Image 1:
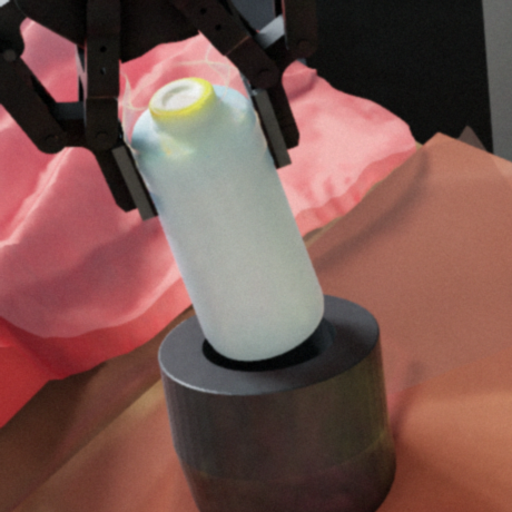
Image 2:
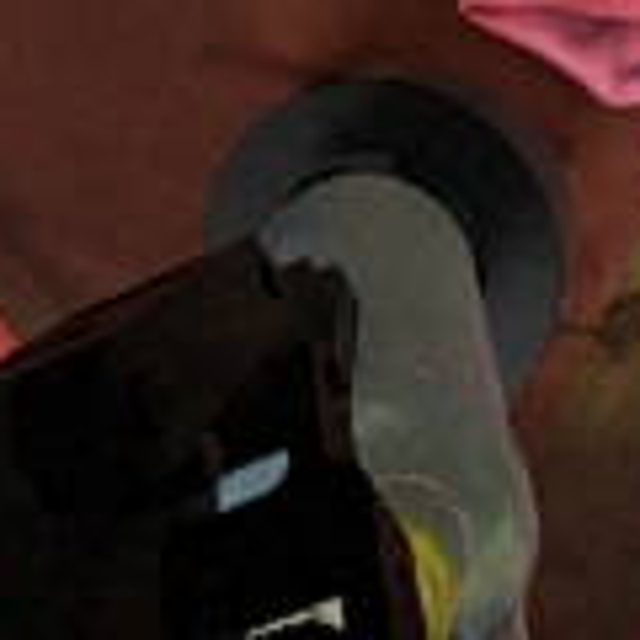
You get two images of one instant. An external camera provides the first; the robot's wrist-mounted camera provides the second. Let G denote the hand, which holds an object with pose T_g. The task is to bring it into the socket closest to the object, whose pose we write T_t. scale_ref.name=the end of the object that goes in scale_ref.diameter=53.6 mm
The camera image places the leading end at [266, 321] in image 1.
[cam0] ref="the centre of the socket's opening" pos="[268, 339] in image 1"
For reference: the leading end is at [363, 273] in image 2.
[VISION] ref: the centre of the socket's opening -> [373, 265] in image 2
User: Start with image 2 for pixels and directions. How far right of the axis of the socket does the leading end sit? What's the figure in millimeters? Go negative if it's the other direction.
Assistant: -0.1
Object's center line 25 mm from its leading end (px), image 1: [250, 278]
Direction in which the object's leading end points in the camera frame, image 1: [0.22, 0.73, 0.65]
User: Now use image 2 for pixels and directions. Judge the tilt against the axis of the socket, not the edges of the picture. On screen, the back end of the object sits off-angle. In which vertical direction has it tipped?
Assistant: Down
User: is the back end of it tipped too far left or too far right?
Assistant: right
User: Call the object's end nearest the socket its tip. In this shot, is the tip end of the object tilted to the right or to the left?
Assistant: It's tilted to the left.
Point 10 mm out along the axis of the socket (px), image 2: [362, 275]
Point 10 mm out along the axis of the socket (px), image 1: [266, 319]
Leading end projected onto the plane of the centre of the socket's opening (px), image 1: [269, 339]
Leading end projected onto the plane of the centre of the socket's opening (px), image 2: [373, 264]
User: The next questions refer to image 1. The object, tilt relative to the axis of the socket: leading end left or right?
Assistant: Right
